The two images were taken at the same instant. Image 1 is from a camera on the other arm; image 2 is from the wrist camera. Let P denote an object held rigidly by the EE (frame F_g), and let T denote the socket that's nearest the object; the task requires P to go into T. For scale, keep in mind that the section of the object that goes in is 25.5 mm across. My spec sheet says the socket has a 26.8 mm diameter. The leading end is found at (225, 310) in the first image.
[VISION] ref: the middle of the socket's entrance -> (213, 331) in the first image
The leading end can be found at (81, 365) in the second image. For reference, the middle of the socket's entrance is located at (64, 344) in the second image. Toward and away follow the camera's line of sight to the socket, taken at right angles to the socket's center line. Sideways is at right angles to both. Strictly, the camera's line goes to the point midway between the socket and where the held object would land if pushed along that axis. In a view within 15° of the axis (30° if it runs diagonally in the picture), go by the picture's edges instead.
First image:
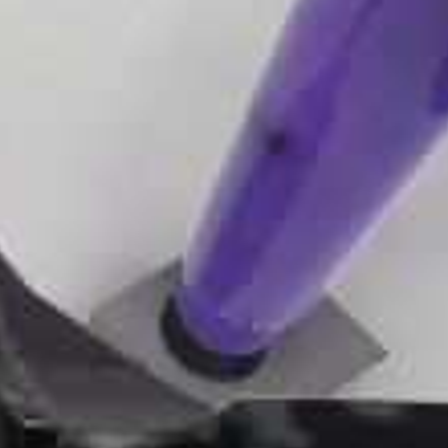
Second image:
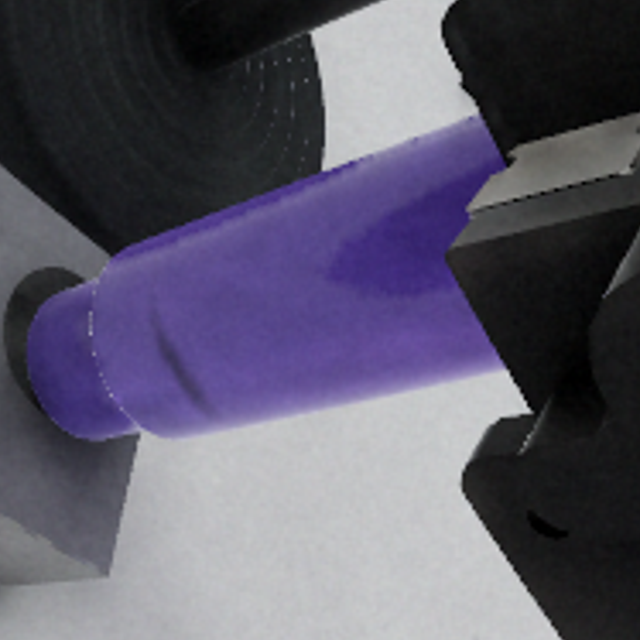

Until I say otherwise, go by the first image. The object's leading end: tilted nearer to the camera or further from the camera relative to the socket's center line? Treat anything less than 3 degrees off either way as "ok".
ok
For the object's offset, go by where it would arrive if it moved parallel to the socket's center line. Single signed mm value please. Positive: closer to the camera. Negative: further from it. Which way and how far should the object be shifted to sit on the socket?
4.5
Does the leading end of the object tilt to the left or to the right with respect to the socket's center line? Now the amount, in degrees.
0.2 degrees right
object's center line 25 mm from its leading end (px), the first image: (256, 259)
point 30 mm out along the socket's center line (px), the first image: (249, 271)
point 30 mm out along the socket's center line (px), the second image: (184, 307)
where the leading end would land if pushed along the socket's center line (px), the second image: (65, 370)
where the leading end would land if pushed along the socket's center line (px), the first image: (220, 318)
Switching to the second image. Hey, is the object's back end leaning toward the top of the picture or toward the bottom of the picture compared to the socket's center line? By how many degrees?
0.3 degrees up
